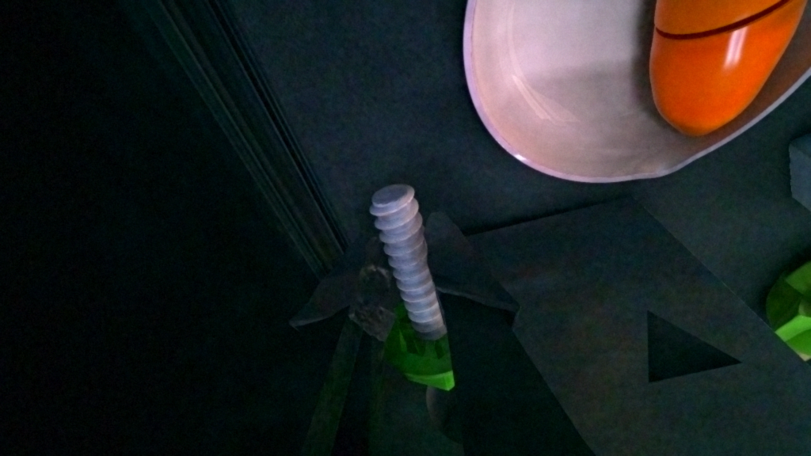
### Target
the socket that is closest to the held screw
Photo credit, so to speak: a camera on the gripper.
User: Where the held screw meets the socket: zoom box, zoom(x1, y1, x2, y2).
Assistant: zoom(280, 6, 730, 456)
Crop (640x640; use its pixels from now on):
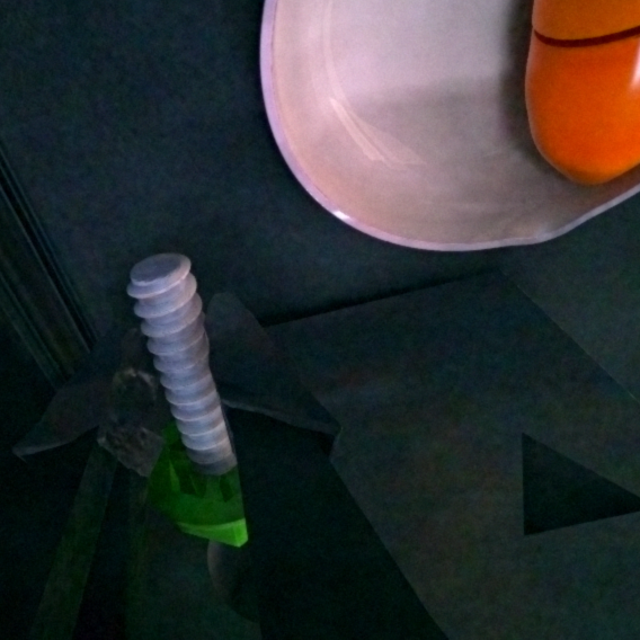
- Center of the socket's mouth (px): (275, 551)
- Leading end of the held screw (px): (229, 494)
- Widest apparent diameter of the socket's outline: 142 px
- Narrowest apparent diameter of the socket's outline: 137 px
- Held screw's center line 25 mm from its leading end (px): (203, 415)
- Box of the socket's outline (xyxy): [207, 489, 348, 627]
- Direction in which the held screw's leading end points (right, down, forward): [0.26, 0.81, 0.52]

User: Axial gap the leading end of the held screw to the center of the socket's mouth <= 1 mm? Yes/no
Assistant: No
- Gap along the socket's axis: 26.3 mm
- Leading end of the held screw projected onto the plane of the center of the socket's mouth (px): (246, 550)
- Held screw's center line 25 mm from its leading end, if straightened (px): (208, 425)
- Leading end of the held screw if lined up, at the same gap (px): (262, 494)

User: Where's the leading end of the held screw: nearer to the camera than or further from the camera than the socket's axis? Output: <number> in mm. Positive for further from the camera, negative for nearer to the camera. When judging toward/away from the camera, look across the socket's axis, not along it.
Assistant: 2.1

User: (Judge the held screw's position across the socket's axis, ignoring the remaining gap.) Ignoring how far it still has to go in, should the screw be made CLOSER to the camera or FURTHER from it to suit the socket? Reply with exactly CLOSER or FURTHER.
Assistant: CLOSER

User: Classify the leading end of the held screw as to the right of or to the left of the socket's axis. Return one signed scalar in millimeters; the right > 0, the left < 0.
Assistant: -7.0

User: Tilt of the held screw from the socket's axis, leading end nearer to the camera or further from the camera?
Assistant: Nearer

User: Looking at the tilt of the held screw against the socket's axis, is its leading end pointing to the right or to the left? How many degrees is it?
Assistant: 1° right
